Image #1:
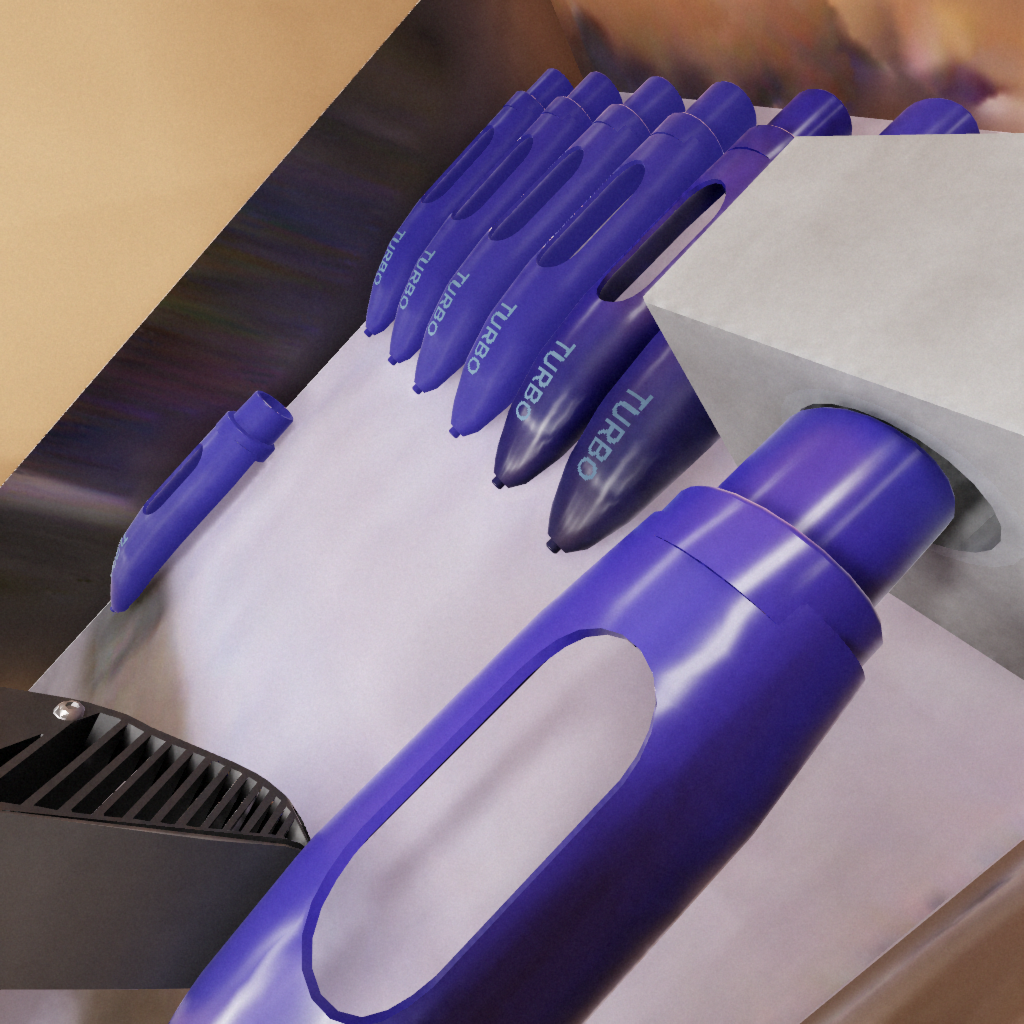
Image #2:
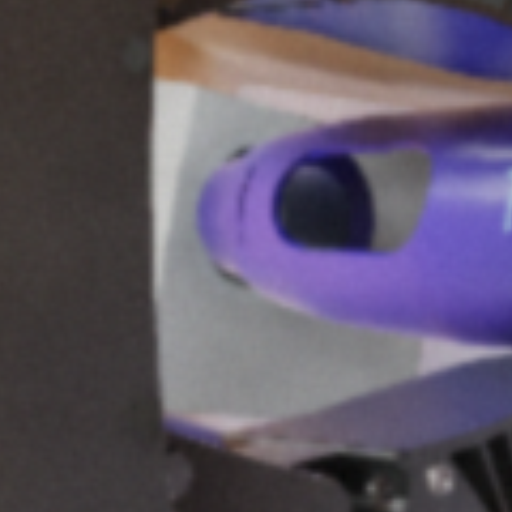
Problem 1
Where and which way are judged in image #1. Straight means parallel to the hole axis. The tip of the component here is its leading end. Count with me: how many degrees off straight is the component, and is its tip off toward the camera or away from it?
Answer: 8 degrees, away from the camera.
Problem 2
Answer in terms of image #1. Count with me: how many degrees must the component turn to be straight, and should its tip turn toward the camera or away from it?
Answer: 8 degrees, toward the camera.
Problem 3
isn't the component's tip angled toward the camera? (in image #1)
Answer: no
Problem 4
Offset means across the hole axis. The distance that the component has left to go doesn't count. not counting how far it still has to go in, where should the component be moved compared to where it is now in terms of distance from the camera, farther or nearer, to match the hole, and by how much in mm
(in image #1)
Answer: farther, 5 mm
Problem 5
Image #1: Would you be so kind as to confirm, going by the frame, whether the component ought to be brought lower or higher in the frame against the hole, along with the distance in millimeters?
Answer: Lower, 3 mm
